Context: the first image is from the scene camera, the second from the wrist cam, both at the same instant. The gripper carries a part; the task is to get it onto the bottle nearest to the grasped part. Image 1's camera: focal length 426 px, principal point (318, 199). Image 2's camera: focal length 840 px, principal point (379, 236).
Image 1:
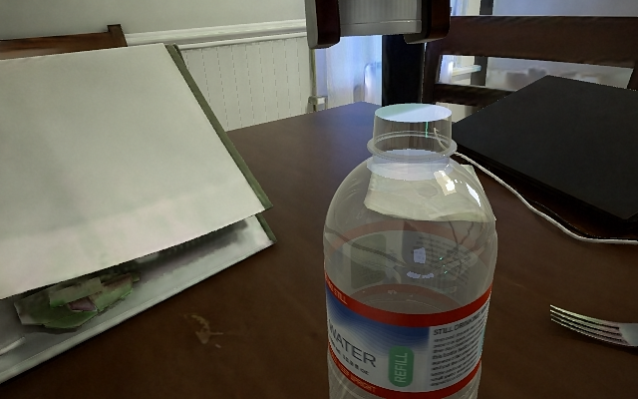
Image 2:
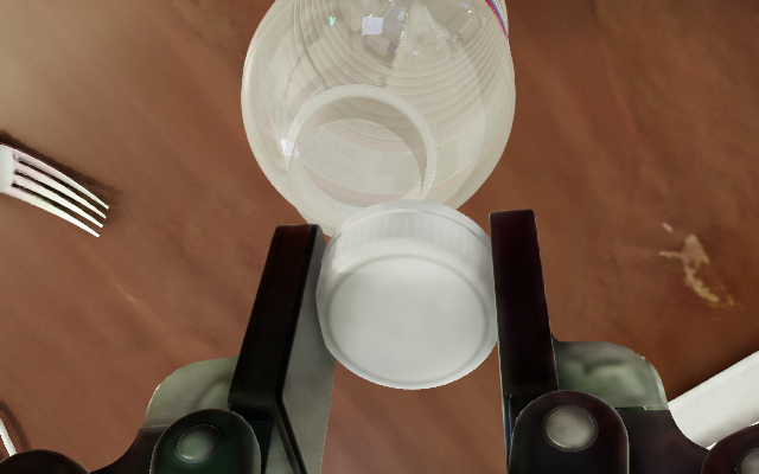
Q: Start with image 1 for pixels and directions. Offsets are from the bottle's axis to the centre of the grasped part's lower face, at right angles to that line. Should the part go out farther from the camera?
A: No

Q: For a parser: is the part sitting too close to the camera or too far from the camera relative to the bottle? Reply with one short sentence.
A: It is too far from the camera.

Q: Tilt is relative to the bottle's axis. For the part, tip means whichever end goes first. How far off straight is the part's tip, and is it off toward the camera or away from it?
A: 4°, toward the camera

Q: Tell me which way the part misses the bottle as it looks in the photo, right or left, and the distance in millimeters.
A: Left, 12.7 millimeters
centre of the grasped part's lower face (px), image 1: (374, 34)
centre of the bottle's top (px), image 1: (412, 111)
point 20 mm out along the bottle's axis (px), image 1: (415, 47)
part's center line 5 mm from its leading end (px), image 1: (374, 17)
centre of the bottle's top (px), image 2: (353, 182)
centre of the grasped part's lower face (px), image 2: (411, 277)
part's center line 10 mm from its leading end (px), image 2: (407, 315)
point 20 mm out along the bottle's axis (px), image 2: (339, 233)
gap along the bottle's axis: 23.8 mm
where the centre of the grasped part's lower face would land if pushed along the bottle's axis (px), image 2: (418, 211)
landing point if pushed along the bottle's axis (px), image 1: (373, 110)

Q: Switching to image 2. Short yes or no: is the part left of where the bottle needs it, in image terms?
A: No

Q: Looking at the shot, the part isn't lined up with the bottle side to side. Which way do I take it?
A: Left
